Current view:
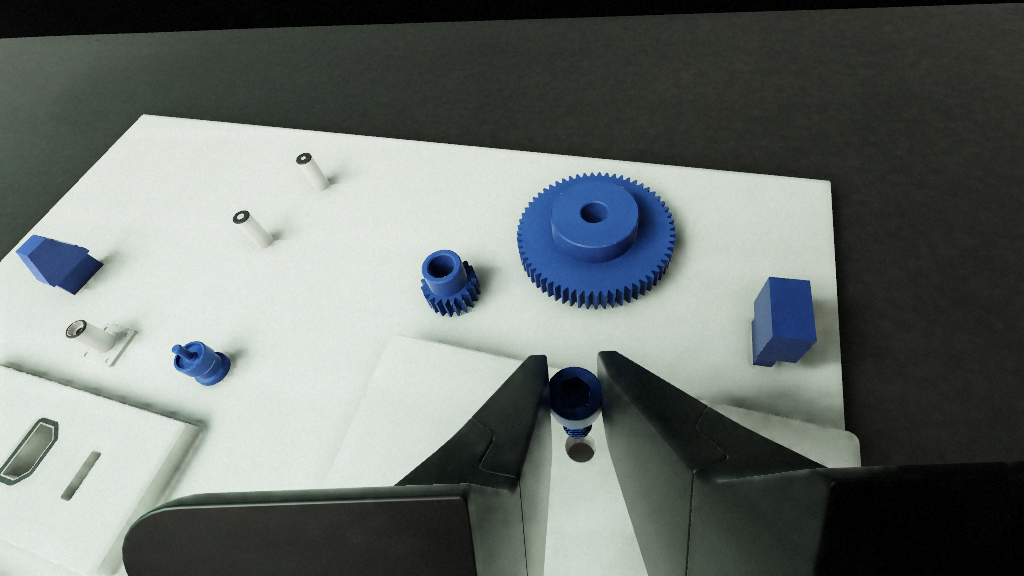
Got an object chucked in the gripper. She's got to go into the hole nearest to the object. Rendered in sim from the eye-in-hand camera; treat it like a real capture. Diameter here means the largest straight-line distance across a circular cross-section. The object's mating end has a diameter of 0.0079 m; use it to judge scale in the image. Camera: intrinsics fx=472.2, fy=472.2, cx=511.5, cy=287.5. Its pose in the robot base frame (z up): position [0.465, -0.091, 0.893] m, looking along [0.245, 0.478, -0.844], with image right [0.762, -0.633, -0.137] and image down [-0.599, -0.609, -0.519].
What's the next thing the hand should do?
Shift the object 0.5 mm to the right and 1.7 mm toward the bottom of the picture. Then push it straight in.
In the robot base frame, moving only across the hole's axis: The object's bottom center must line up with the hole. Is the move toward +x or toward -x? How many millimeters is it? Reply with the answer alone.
-x, 0.7 mm
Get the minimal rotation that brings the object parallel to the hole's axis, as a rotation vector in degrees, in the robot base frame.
[-1, 1, 0]
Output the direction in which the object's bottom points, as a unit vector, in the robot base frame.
[0.02, 0.02, -1.00]
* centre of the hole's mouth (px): (580, 446)
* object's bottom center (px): (577, 423)
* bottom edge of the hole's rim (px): (581, 462)
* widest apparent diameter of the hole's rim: 31 px
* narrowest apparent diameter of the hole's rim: 29 px
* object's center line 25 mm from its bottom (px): (574, 396)
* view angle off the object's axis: 14 degrees
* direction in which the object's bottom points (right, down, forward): [0.14, 0.49, 0.86]
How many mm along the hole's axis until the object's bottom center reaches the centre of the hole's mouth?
Can't tell exactly from nearly end-on: roughly 14 to 30 mm. A side view would settle it.
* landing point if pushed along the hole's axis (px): (578, 440)
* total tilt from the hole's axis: 2 degrees
